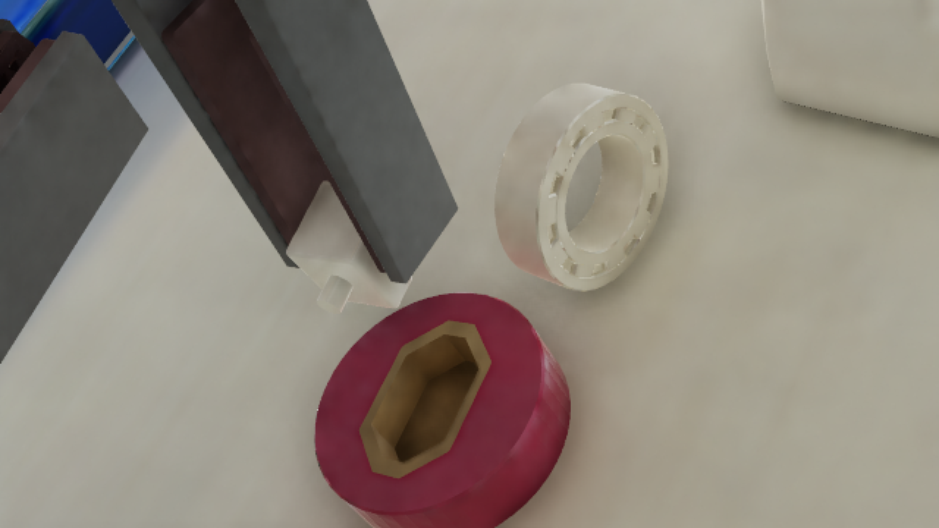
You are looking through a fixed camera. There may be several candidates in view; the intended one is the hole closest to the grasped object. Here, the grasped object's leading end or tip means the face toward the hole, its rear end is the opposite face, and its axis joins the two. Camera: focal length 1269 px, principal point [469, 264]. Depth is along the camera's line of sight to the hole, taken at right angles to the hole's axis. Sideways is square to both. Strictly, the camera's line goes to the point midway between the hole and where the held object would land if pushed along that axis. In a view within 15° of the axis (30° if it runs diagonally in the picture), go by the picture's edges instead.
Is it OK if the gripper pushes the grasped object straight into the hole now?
Not yet. Tilt the grasped object's rear end 3° to the right, pivoting on its leading end. Move the grasped object 9.8 mm to the left and 9.6 mm nearer to the camera. Then slide it straight in.
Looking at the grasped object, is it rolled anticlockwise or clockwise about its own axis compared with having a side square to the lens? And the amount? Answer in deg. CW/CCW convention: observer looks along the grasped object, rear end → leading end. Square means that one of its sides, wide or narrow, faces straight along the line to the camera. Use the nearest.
30° anticlockwise
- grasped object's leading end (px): [382, 268]
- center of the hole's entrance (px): [424, 396]
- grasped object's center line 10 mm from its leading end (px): [356, 240]
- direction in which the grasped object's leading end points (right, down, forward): [0.44, 0.53, 0.72]
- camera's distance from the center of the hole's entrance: 25.9 cm
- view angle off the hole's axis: 43°
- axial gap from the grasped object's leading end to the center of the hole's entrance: 25.5 mm
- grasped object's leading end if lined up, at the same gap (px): [364, 327]
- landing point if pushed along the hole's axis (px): [439, 339]
